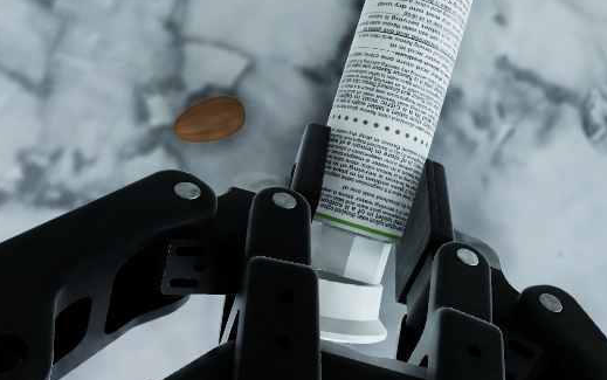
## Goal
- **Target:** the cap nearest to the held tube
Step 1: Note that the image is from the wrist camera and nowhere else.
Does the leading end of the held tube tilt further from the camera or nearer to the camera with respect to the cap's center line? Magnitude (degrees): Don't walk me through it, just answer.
0.8° further

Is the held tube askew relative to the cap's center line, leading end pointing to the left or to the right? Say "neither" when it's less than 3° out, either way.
Left

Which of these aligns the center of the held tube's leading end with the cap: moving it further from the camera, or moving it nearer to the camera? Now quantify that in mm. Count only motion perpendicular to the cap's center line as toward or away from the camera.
Hard to tell from this view: somewhere between 6.0 mm nearer and 8.0 mm further. I'd look again from closer, or from another side.

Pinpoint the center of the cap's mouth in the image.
x=330, y=276

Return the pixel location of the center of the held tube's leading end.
x=338, y=271

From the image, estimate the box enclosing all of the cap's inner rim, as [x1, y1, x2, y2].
[284, 266, 375, 286]

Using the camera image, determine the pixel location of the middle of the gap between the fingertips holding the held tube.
x=367, y=168

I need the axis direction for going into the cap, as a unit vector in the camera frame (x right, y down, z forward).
[-0.19, 0.97, -0.12]

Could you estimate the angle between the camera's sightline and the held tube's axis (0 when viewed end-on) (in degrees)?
84.5

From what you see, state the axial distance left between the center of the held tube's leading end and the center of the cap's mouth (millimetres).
1.6

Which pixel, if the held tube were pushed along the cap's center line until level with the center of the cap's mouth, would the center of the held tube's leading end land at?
x=336, y=277

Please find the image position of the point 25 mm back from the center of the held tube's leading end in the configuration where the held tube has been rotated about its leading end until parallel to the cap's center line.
x=355, y=179
